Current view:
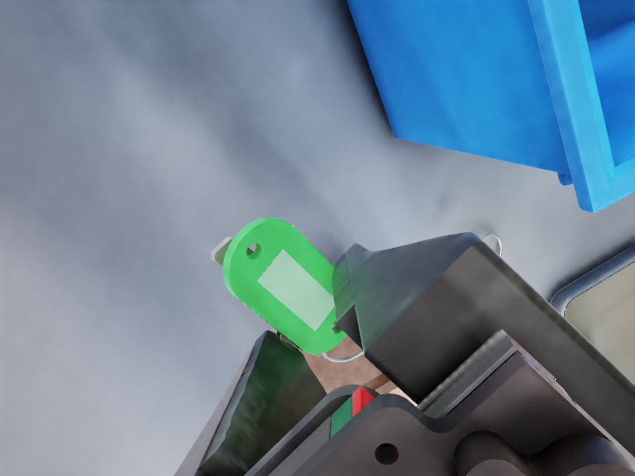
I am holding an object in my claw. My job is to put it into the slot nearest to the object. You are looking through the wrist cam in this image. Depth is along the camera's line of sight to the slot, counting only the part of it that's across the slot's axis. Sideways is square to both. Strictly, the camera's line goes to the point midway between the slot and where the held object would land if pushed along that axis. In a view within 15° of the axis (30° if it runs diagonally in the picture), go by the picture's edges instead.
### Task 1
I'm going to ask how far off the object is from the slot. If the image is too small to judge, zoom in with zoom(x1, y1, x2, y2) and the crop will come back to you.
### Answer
zoom(190, 136, 530, 476)
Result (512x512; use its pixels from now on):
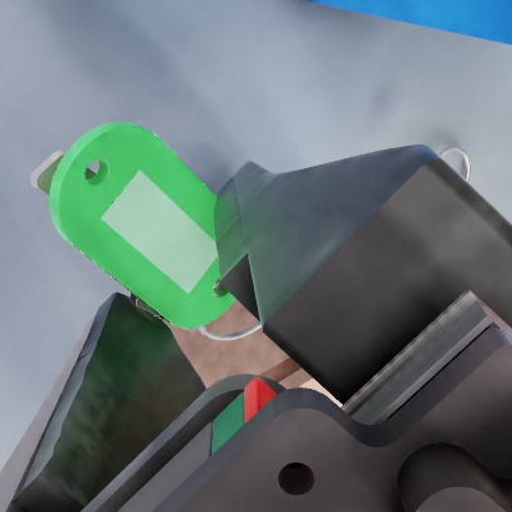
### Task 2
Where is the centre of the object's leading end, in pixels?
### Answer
(264, 324)
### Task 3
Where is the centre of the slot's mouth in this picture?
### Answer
(258, 384)
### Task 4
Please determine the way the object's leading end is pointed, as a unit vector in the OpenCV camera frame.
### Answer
[0.54, 0.54, 0.65]
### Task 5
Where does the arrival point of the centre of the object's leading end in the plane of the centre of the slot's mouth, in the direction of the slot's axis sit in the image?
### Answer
(296, 354)
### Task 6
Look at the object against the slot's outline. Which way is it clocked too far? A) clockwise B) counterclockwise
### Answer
B
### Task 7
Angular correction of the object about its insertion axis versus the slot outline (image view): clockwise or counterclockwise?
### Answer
clockwise
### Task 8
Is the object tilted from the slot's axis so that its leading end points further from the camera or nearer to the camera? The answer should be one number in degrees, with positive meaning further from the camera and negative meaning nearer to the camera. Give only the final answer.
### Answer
-0.6
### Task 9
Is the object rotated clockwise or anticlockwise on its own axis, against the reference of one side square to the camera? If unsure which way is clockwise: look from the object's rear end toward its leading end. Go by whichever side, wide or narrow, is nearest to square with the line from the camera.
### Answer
Clockwise
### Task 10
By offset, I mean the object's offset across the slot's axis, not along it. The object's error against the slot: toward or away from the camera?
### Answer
Toward
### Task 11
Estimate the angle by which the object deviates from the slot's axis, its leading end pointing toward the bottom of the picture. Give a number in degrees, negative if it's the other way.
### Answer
-1.4
